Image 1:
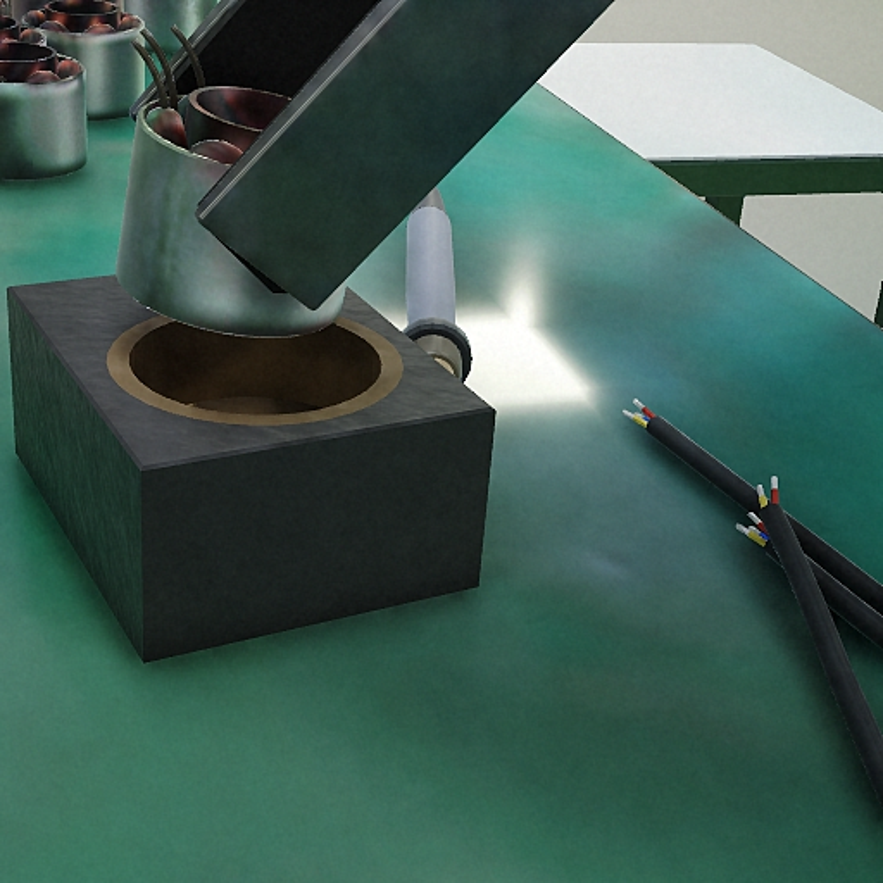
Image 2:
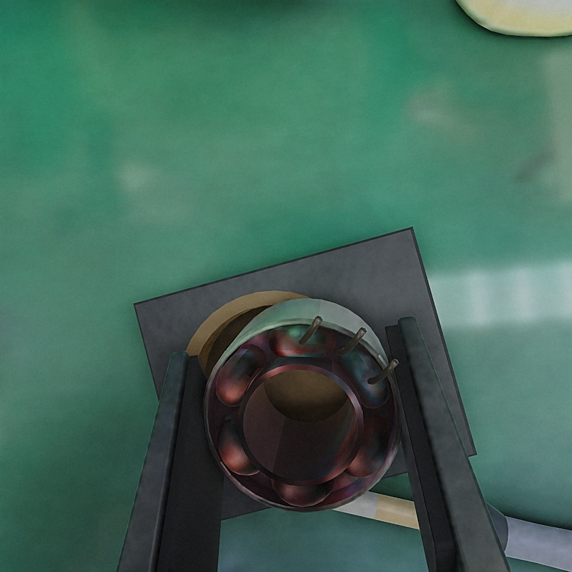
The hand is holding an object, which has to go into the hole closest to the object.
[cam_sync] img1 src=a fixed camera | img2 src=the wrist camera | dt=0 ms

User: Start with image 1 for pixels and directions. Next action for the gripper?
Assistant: Tilt the object's rear end 8° left, pivoting on its leading end. Shift the object 5.6 mm right and 9.5 mm closer to the camera. Then slide it straight in.
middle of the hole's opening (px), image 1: (256, 359)
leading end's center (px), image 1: (229, 288)
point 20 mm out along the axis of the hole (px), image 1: (258, 264)
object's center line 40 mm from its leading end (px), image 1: (263, 94)
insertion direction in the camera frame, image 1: [-0.07, 0.89, 0.45]
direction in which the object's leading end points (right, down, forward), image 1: [-0.22, 0.87, 0.44]
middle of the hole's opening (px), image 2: (274, 387)
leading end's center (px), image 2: (307, 377)
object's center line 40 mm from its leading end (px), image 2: (299, 431)
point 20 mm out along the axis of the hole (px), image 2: (268, 398)
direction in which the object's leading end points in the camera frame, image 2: [0.08, -0.12, 0.99]
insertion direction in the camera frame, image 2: [0.05, 0.03, 1.00]
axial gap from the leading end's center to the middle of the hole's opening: 11.0 mm
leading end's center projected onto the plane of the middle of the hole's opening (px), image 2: (307, 372)
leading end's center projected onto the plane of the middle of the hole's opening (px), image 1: (228, 339)
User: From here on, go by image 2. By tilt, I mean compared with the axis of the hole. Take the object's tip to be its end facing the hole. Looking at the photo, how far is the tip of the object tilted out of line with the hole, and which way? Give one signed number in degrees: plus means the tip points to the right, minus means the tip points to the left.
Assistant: 2°
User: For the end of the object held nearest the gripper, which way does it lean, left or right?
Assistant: left
